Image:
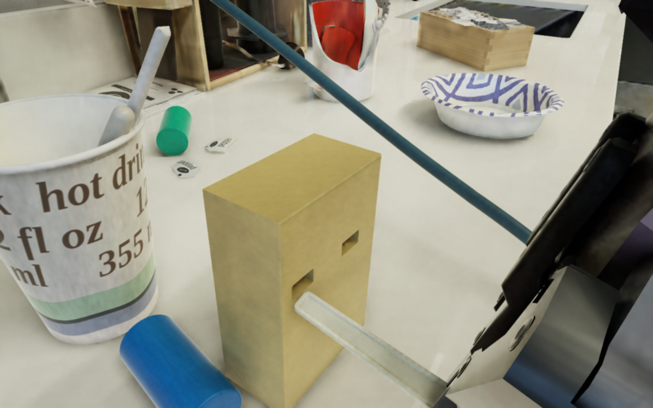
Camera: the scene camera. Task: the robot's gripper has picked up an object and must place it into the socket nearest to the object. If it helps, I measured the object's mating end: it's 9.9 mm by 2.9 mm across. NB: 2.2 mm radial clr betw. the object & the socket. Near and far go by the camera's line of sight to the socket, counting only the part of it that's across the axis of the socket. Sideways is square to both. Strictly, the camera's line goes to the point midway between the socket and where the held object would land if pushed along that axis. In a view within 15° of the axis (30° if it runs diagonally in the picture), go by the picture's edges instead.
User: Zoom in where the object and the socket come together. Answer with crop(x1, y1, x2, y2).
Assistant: crop(260, 230, 390, 360)
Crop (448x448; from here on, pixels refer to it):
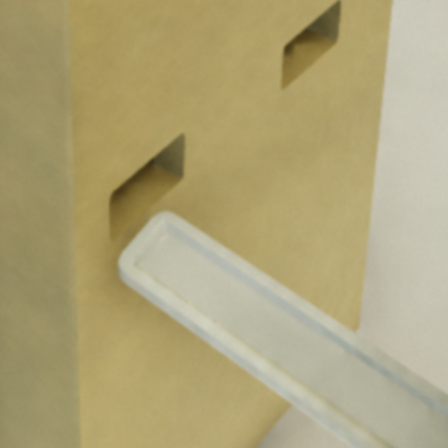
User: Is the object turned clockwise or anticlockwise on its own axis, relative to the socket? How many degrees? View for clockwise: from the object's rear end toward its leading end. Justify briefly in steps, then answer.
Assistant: Across its leading end, its midline runs from (112, 270) to (163, 210)
Matched to the socket, that would run from (112, 263) to (162, 217)
So it's rolled about 17° anticlockwise
Answer: 17° anticlockwise
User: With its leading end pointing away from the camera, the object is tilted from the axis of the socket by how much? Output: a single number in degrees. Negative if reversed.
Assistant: -8
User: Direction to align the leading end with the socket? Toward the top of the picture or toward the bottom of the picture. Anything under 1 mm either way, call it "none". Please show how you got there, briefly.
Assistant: Leading end at (138, 239), socket at (148, 186)
Gap along the axis ≈ 2.0 mm
Pushed straight in, it lands at (124, 232)
Its miss has a component of 52.1 px toward the bottom of the picture
Scale that way ≈ 8.72 px/mm
Offset = 52.1 / 8.72 = 6.0 mm
Answer: up
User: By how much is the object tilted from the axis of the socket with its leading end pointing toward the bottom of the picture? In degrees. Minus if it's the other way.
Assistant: -7
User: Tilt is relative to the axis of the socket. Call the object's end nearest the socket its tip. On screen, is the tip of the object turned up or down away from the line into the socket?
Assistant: up
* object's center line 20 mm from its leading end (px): (279, 338)
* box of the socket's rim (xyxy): [109, 130, 184, 243]
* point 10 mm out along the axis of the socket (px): (217, 221)
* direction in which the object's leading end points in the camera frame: [-0.80, -0.47, 0.37]
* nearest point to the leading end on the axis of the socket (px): (161, 193)
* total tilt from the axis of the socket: 11°
